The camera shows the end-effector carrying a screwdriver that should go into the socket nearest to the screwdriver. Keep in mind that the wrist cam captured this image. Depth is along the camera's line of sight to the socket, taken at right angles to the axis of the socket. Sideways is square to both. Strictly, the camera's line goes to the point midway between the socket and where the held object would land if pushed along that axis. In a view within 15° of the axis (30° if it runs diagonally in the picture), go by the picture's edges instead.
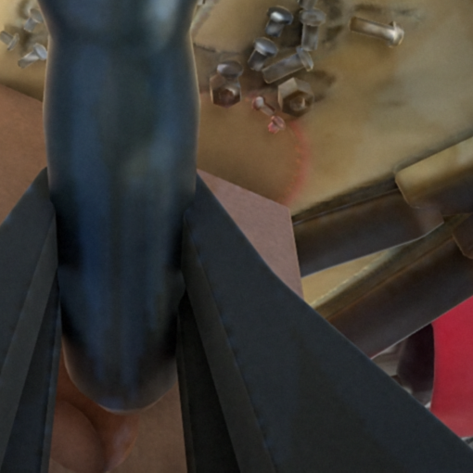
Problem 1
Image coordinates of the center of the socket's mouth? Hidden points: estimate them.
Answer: (83, 405)
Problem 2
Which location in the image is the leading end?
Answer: (127, 375)
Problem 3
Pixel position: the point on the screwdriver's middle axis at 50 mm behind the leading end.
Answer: (122, 118)
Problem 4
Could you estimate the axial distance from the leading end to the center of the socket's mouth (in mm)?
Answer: 10.2 mm
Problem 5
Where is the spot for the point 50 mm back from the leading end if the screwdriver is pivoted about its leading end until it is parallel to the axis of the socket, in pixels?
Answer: (279, 147)
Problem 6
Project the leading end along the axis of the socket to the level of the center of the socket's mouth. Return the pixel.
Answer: (102, 411)
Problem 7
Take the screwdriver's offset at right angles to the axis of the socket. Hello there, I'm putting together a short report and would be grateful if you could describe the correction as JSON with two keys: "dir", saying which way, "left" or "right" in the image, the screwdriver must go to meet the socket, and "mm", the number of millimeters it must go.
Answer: {"dir": "left", "mm": 3.1}
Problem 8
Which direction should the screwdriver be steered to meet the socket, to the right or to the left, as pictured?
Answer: It should be steered to the left.
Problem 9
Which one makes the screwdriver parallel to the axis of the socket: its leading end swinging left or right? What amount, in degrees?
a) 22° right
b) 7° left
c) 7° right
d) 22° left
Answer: d
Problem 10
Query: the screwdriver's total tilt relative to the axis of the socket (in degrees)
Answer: 24°
